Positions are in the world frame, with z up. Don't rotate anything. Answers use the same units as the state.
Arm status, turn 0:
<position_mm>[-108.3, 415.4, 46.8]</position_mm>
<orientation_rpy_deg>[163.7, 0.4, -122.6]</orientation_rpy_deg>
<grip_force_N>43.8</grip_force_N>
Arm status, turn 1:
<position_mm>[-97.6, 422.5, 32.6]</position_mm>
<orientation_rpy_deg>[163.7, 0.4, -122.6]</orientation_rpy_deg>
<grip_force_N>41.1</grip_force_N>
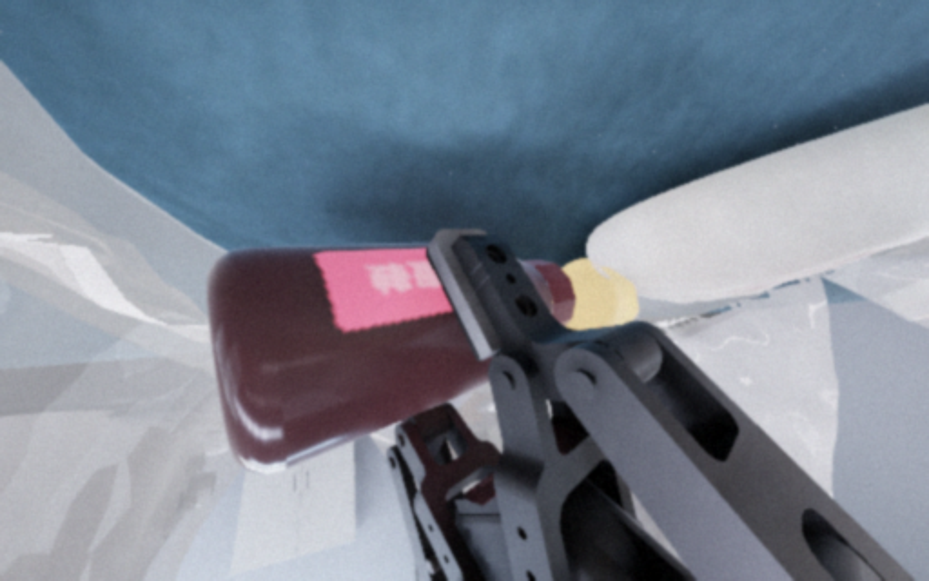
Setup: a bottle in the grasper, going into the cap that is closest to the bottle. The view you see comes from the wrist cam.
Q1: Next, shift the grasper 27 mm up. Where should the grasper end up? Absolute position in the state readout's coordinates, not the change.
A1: [-97.6, 422.5, 59.6]

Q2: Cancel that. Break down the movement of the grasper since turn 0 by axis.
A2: [10.7, 7.1, -14.2]
